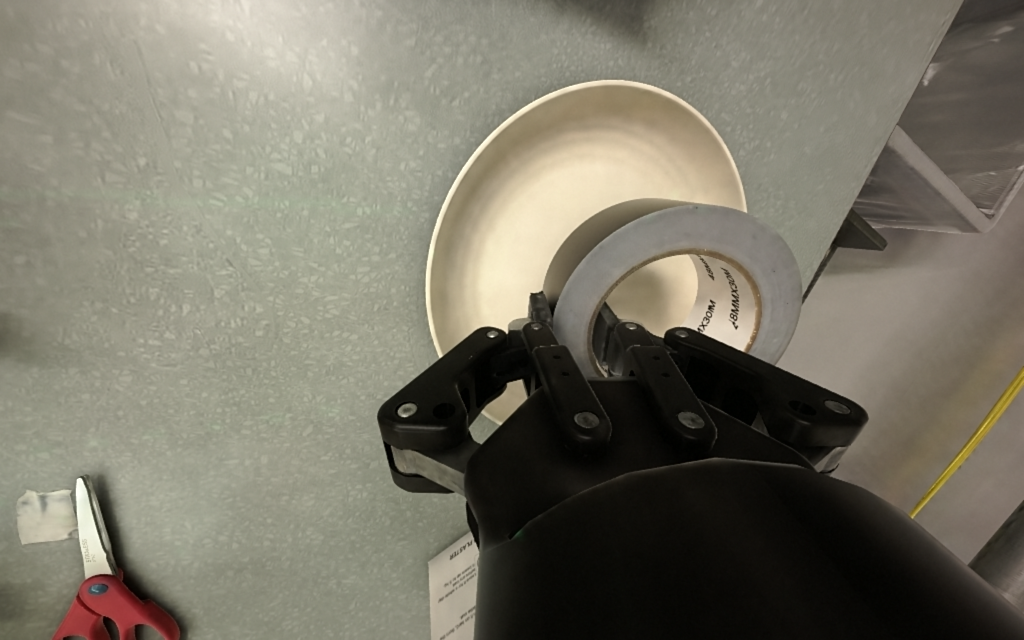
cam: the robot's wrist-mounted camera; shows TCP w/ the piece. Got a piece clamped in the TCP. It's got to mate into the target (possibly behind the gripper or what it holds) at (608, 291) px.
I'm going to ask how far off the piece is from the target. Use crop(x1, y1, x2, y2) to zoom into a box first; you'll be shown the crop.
crop(230, 0, 850, 620)
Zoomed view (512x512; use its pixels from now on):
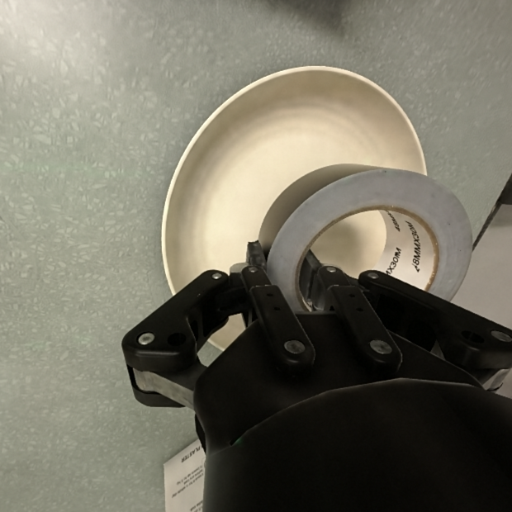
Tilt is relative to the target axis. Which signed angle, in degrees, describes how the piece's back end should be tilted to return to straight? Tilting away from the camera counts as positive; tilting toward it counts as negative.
+14.1°
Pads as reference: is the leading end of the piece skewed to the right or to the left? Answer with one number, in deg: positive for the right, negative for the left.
+0.6
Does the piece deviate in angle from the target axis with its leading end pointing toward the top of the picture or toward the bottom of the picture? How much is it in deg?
Up, 11.2°
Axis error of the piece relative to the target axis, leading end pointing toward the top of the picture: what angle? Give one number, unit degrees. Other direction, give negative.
+11.2
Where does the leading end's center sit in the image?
[334, 245]
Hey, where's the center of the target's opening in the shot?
[312, 240]
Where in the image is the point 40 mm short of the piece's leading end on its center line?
[357, 268]
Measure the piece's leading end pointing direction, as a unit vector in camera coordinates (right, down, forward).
[0.00, -0.41, 0.91]
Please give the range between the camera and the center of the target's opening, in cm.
23.4 cm
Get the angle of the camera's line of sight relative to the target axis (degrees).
36.7°
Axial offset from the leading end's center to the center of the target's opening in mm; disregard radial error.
28 mm
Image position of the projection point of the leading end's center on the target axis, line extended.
[333, 249]
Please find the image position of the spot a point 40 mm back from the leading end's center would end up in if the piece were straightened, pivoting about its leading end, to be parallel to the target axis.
[376, 261]
